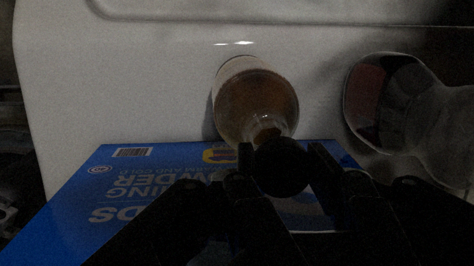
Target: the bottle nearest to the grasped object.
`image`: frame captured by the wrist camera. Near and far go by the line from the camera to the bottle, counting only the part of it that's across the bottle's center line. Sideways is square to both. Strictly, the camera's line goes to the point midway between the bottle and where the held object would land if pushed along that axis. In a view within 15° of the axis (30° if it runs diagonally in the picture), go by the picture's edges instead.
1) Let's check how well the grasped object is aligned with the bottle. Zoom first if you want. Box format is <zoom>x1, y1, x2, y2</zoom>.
<zoom>230, 110, 330, 210</zoom>
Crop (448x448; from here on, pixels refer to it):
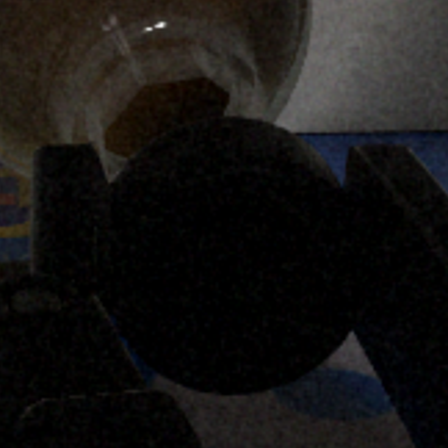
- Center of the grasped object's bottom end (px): [221, 235]
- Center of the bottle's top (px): [182, 153]
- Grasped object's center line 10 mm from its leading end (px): [237, 271]
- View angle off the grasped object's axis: 26.0°
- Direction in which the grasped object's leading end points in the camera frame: [-0.05, -0.32, 0.95]
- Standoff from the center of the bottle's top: 21.4 mm
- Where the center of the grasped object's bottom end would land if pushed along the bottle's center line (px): [190, 166]
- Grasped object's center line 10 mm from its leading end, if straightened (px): [238, 273]

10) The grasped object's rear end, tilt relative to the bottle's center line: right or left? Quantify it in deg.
Left, 0.1°

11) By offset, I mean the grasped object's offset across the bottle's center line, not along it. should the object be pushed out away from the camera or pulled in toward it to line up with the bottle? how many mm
pulled in toward the camera, 2.2 mm

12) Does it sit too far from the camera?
Yes.
